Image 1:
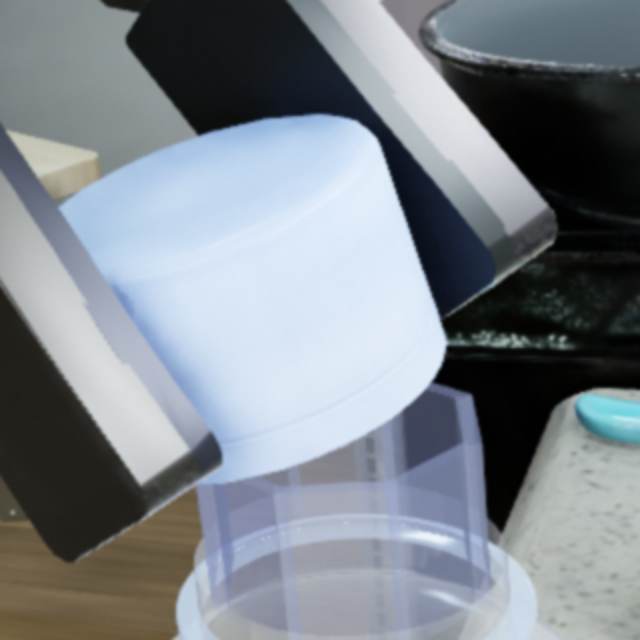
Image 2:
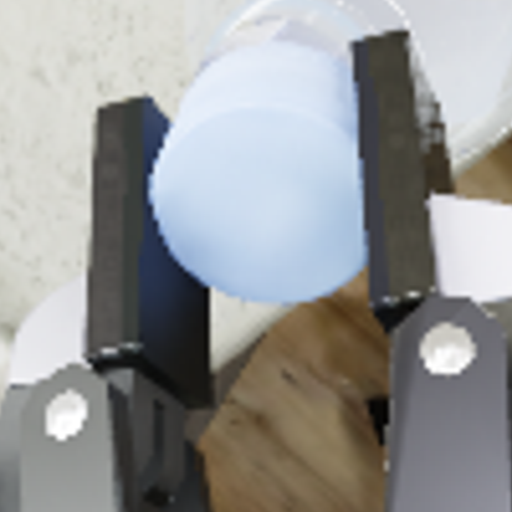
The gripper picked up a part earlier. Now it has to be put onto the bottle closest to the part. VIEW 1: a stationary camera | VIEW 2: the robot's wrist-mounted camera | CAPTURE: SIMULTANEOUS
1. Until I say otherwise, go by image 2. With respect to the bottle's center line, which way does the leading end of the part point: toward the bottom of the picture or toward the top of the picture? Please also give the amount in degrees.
up, 3 degrees
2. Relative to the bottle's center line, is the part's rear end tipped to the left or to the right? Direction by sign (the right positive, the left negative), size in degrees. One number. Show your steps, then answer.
Leading end at [283, 142]
10 mm back along its center line: [274, 177]
If it were straight, that would be at [259, 171]
The difference has a component of 14.7 px to the right
At about 7.32 px/mm, that's 14.7 / 7.32 = 2.0 mm
Its rear end leans asin(2.0 / 10) = 12° that way, so its leading end points to the left
Final answer: 12
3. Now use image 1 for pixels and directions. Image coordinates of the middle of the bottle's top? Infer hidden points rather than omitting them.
[333, 427]
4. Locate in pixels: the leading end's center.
[261, 388]
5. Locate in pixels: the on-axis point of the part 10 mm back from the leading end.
[223, 283]
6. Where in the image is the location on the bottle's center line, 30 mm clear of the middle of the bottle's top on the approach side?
[299, 87]
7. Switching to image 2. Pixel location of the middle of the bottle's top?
[255, 126]
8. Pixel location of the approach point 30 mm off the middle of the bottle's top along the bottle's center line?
[171, 218]
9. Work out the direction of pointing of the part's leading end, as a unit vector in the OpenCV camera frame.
[0.16, -0.42, 0.90]
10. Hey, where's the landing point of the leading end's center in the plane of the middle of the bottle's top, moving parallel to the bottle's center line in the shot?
[295, 127]
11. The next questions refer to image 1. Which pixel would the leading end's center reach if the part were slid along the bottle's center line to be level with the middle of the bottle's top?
[268, 448]
